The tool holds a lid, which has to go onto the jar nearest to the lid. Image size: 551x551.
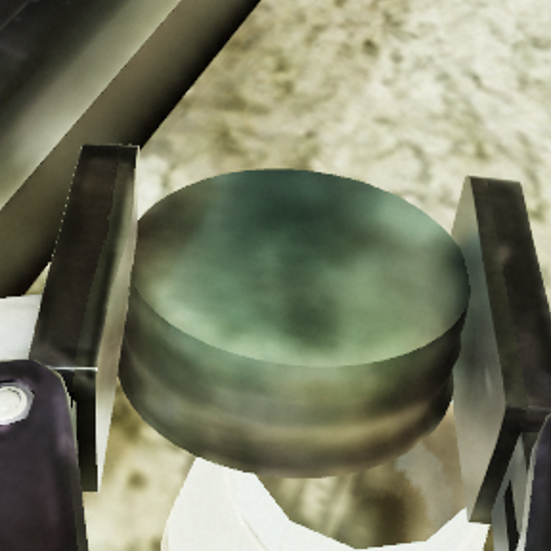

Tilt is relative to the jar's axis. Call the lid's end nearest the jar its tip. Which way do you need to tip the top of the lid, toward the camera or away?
toward
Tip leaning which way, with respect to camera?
Toward the camera.
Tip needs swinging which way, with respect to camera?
Away from the camera.
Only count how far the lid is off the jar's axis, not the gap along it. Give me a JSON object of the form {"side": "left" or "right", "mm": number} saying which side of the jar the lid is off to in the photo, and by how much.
{"side": "left", "mm": 12.4}
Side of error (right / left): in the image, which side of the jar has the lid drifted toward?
Left
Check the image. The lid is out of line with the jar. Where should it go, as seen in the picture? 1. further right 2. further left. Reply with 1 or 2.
1
